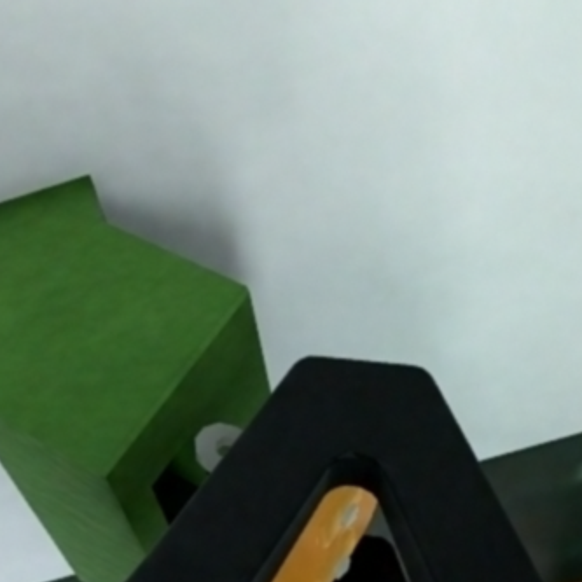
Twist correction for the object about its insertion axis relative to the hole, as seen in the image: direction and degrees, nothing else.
counterclockwise 8°
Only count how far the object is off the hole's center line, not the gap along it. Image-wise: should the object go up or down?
Down
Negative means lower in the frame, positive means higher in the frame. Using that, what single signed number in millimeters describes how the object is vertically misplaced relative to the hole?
+4 mm
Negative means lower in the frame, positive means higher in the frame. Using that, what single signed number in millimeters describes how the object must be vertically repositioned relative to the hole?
-4 mm
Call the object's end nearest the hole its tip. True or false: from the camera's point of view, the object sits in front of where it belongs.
True
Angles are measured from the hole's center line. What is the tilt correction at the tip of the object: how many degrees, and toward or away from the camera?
4° away from the camera
